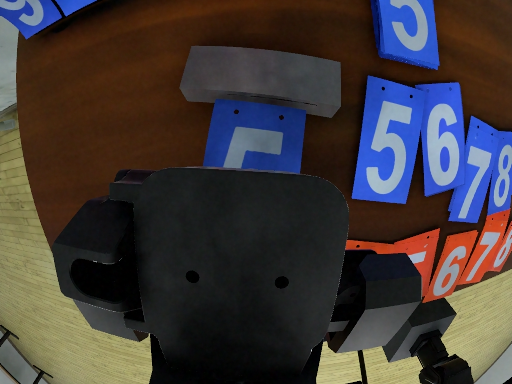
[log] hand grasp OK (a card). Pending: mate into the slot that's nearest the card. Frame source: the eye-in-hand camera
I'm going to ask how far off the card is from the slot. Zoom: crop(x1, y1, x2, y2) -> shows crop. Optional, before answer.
crop(170, 60, 350, 240)
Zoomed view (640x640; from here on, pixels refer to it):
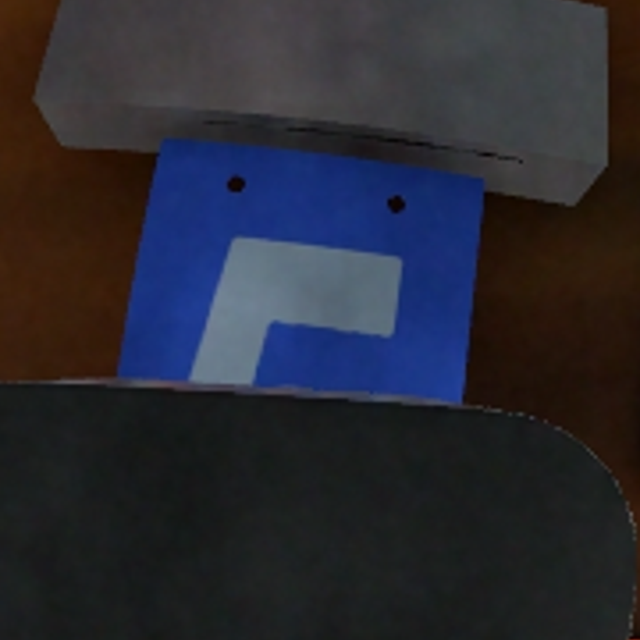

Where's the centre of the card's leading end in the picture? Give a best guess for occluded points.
(322, 150)

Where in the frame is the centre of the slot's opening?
(358, 135)

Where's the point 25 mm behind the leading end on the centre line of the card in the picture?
(310, 246)

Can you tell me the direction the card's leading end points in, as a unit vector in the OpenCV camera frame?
[0.11, -0.99, 0.09]

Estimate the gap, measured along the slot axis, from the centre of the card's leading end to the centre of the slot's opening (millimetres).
4.0

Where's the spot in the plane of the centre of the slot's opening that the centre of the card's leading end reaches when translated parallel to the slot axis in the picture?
(324, 136)

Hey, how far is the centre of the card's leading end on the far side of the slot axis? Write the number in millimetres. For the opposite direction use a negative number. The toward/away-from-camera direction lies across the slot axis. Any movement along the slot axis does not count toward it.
2.5

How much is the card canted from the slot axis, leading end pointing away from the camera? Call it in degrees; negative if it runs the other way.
0.8

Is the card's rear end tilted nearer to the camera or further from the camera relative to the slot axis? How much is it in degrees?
0.8° nearer
